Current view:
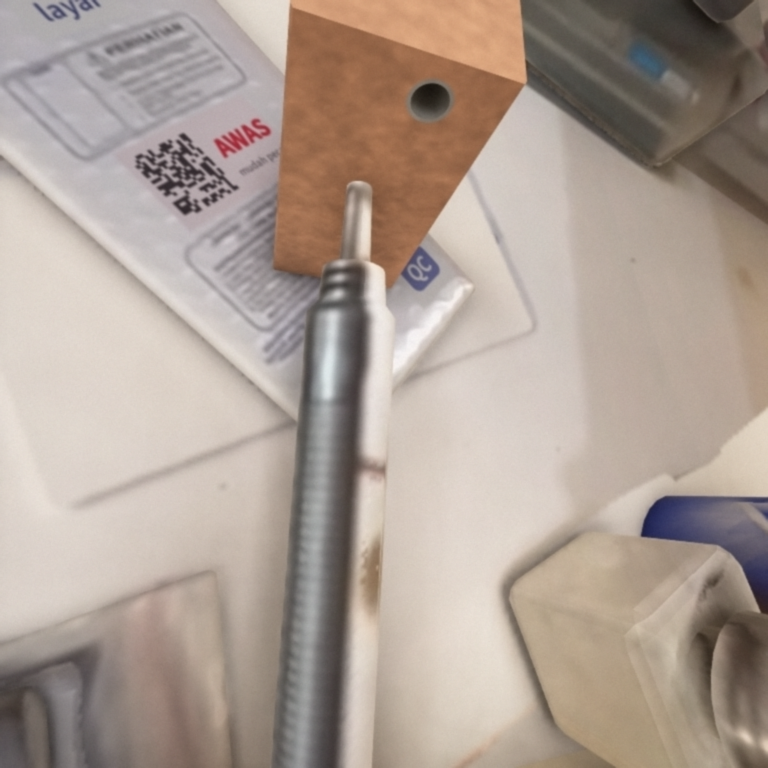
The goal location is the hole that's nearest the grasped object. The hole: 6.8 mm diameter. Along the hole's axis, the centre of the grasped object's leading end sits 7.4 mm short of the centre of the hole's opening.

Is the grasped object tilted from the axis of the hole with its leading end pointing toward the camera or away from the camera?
toward

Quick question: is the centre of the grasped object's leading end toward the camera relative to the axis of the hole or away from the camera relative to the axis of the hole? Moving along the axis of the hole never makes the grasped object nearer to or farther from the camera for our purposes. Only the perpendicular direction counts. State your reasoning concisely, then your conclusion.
Leading end at (359, 188), hole at (430, 102)
Gap along the axis ≈ 7.4 mm
Pushed straight in, it lands at (360, 157)
Its miss has a component of 55.8 px away from the camera
Scale that way ≈ 4.52 px/mm
Offset = 55.8 / 4.52 = 12.3 mm
=> away

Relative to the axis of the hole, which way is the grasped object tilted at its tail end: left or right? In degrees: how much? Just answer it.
2° left
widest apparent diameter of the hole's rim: 40 px
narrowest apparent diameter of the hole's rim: 35 px
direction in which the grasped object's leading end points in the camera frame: [0.06, -0.99, 0.11]
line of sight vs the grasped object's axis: 59°
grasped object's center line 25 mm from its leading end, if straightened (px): (354, 304)
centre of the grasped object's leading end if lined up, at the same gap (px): (430, 137)
